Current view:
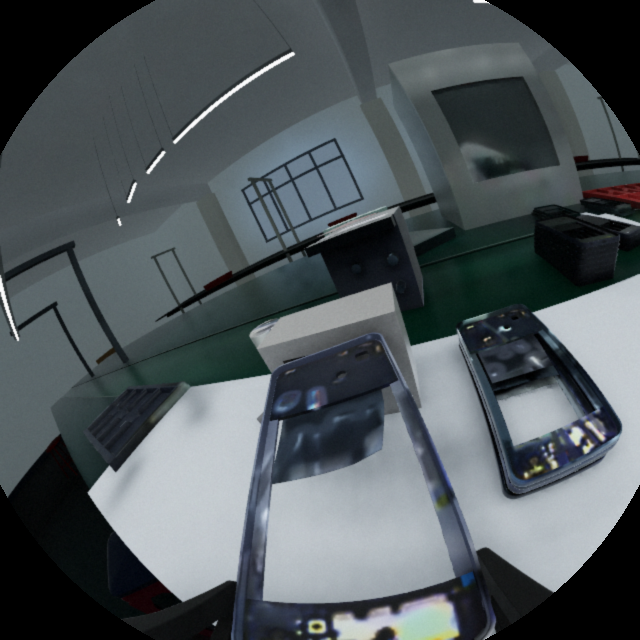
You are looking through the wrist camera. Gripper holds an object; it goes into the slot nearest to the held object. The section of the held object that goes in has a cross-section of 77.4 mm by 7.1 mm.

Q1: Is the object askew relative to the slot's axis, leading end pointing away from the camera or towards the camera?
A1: away

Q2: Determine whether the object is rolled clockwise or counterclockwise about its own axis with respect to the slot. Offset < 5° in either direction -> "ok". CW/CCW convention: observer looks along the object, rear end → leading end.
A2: ok

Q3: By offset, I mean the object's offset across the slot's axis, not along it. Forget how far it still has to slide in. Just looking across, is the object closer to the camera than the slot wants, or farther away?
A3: closer

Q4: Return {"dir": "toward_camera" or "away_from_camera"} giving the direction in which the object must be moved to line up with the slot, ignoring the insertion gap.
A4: {"dir": "away_from_camera"}

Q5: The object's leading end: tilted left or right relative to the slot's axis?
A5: left

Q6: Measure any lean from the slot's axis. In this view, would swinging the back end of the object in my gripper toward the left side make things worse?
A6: No

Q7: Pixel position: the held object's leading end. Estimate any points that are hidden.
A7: (325, 353)

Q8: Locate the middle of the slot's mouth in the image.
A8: (330, 355)

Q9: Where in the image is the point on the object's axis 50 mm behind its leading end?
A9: (331, 407)

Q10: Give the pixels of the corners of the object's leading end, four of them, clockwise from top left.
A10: (277, 365), (373, 331), (375, 339), (282, 373)

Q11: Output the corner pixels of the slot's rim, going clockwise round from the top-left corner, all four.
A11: (282, 361), (381, 336), (385, 346), (287, 369)

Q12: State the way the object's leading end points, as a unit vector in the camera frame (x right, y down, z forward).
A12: [-0.03, -0.43, 0.90]

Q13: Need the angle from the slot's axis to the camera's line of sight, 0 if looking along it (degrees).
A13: 37°

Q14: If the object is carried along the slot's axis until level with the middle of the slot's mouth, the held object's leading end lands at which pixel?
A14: (328, 344)

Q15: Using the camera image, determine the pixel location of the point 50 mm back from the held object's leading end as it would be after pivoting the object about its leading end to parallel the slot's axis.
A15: (306, 408)
